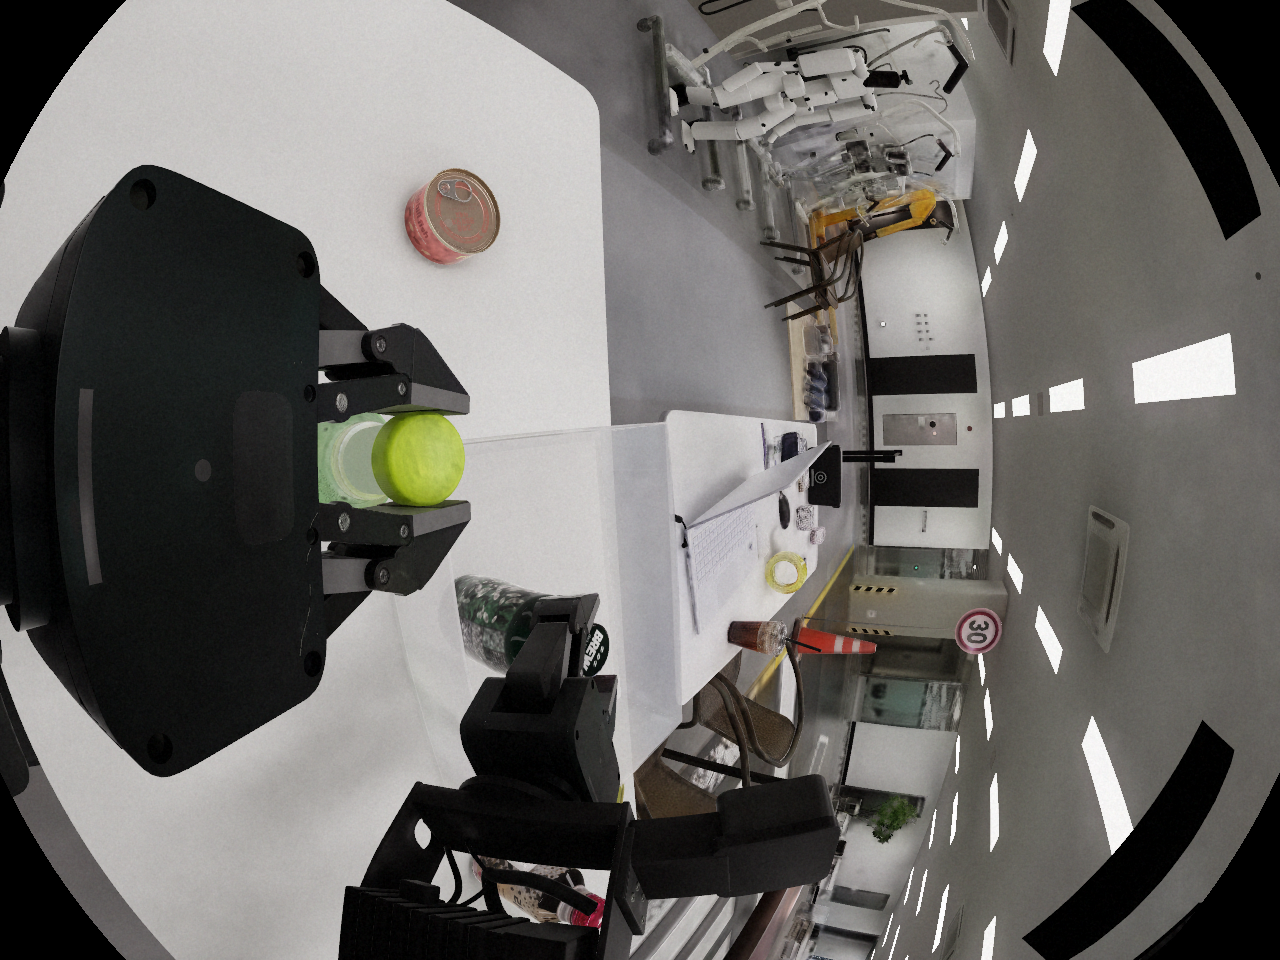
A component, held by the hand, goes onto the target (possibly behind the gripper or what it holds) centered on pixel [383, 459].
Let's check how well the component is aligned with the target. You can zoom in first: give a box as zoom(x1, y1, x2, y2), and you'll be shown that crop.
zoom(300, 370, 490, 560)
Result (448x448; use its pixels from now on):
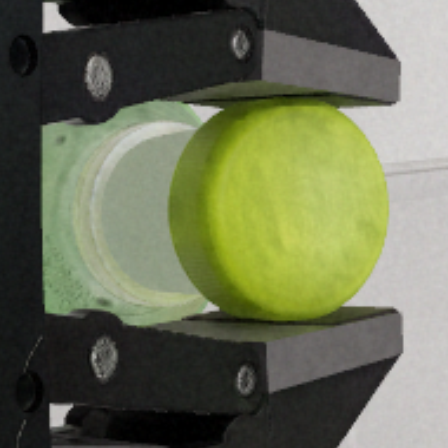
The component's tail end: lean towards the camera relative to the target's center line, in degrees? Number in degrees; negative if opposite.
2
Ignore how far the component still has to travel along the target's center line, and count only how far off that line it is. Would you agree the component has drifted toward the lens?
Yes
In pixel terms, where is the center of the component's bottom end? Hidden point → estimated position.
(264, 209)
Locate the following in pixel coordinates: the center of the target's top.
(196, 212)
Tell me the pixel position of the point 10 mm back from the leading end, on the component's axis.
(299, 208)
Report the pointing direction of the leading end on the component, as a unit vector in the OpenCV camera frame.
[-0.82, -0.02, 0.57]
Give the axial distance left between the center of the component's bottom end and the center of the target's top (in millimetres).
25 mm
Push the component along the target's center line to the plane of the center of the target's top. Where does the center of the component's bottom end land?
(186, 214)
